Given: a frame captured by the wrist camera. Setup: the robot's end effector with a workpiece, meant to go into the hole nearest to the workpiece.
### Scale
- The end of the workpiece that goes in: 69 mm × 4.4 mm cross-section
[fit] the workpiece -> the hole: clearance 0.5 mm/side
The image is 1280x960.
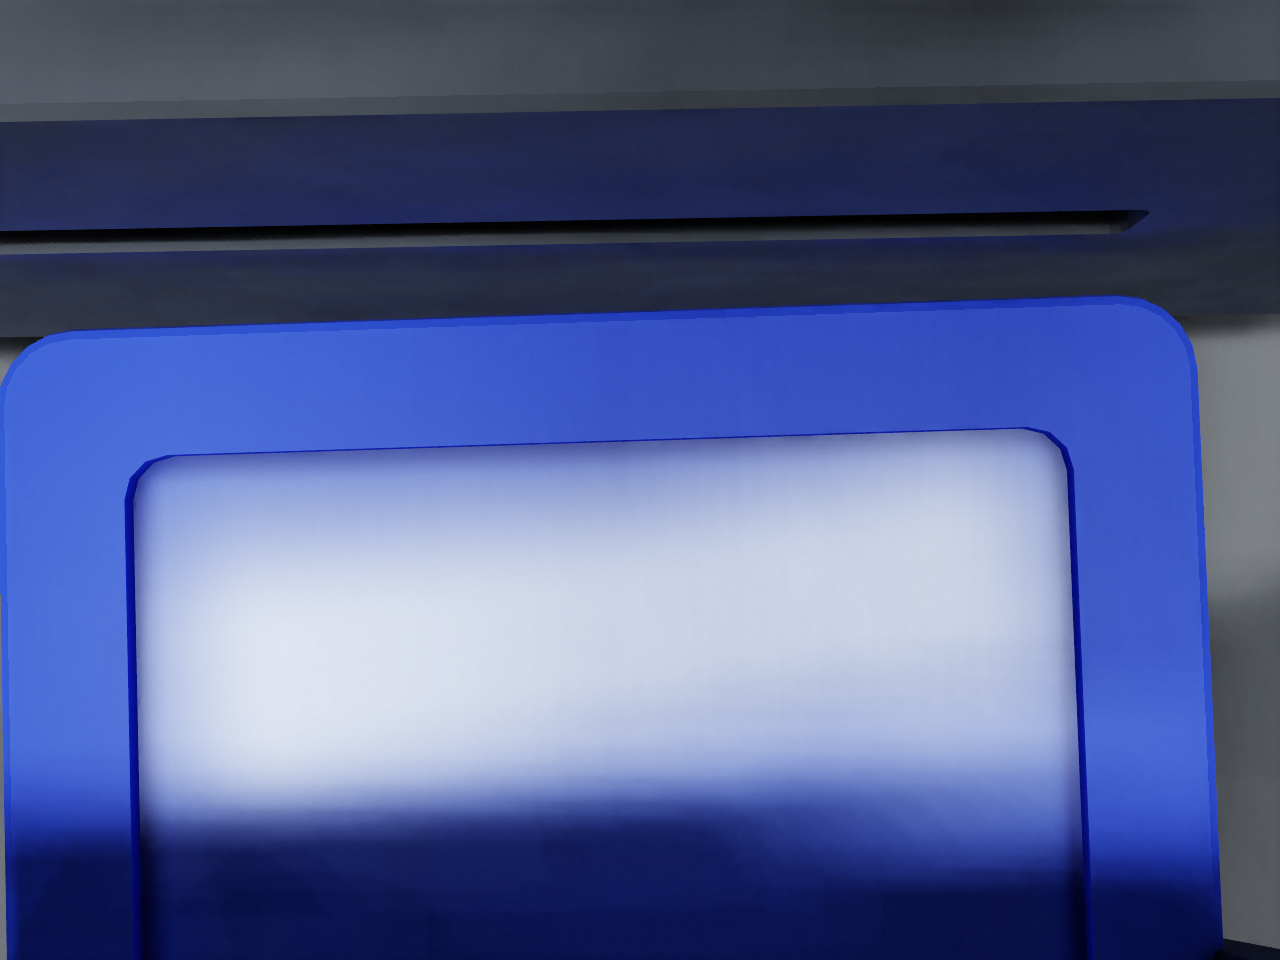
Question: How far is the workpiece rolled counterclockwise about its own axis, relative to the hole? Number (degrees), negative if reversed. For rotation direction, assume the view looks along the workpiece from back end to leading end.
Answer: +1
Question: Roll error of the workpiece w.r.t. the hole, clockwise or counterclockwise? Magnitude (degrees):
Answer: 1 deg counterclockwise
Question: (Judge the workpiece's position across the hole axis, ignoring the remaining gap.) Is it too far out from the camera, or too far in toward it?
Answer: Too far out from the camera, 6.4 mm.
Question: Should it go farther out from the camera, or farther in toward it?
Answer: Farther in toward the camera, 6.4 mm.
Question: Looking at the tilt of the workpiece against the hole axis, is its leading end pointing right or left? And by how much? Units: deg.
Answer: 1 deg left
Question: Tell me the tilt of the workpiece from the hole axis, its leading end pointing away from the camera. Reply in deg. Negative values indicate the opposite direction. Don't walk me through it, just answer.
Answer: -2
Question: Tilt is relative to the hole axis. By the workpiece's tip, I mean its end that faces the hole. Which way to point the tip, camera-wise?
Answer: Away from the camera.
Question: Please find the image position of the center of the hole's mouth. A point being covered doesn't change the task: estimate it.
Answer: [491, 234]
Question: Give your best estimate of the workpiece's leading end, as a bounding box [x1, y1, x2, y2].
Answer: [11, 289, 1177, 339]
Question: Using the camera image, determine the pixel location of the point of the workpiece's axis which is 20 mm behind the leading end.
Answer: [604, 658]
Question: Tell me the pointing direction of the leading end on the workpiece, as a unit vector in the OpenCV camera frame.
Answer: [-0.03, -1.00, 0.04]
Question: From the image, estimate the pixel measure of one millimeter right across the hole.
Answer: 18.5
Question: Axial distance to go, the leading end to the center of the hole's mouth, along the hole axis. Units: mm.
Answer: 3.3 mm
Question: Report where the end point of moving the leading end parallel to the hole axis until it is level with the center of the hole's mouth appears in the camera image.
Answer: [592, 258]
